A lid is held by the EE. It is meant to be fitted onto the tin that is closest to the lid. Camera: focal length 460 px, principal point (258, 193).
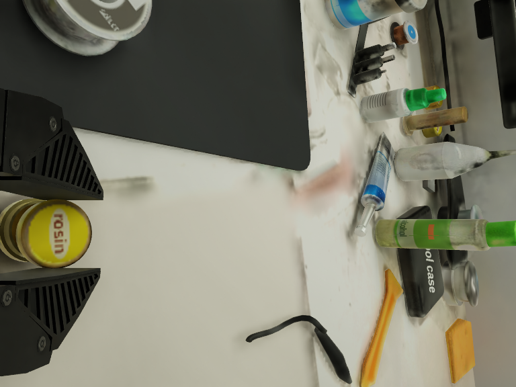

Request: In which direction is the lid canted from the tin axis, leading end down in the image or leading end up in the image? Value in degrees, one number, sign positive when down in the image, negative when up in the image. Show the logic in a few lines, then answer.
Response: Leading end at (52, 233)
10 mm back along its center line: (60, 233)
If it were straight, that would be at (62, 233)
The difference has a component of 0.2 px down in the image
At about 2.34 px/mm, that's 0.2 / 2.34 = 0.1 mm
Its tail end leans asin(0.1 / 10) = 1° that way, so its leading end points up in the image
Final answer: -1
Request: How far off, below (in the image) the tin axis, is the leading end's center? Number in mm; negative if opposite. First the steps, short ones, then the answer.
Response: Leading end at (52, 233), tin at (40, 229)
Gap along the axis ≈ 13.0 mm
Pushed straight on, it lands at (40, 234)
Its miss has a component of 4.8 px down in the image
Scale that way ≈ 2.17 px/mm
Offset = 4.8 / 2.17 = 2.2 mm
Final answer: 2.2
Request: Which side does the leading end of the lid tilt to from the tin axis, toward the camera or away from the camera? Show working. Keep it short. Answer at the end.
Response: If it were straight, the lid would be seen about 23° from end-on
It's seen about 19° from end-on
Its tail end leans 23 - 19 = 4° toward the camera, so its leading end points away from the camera
Final answer: Away
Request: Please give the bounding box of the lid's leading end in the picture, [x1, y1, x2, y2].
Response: [16, 200, 85, 268]
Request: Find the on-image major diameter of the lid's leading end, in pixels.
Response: 71 px
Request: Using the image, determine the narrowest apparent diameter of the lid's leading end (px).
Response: 67 px
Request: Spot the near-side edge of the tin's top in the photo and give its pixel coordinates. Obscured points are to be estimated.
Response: (8, 231)
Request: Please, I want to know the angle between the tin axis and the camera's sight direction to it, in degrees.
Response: 22°
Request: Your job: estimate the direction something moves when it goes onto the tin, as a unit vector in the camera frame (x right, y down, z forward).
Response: [-0.73, 0.08, 0.68]
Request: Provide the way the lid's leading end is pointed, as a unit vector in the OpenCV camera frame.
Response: [-0.68, 0.07, 0.73]
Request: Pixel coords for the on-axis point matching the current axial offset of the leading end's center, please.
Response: (52, 228)
